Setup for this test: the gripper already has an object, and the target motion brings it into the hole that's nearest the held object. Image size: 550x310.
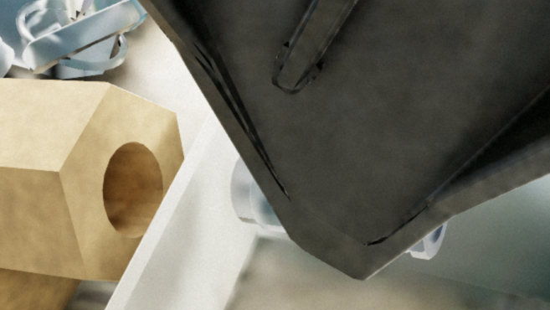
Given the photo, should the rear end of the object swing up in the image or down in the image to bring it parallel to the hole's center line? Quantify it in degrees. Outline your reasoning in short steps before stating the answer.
Leading end at (248,184)
10 mm back along its center line: (307,192)
If it were straight, that would be at (307,190)
The difference has a component of 2.3 px down in the image
At about 6.81 px/mm, that's 2.3 / 6.81 = 0.3 mm
Its rear end leans asin(0.3 / 10) = 2° that way, so its leading end points up in the image
=> Up, 2°
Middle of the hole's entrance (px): (134,190)
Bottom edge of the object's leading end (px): (244,222)
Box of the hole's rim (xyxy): [102, 141, 163, 238]
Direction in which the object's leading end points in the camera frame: [-0.94, -0.16, 0.32]
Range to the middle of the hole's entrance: 13.0 cm
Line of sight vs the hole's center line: 52°
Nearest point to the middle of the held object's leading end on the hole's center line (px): (243,200)
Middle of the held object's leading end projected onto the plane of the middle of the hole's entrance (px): (140,175)
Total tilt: 2°
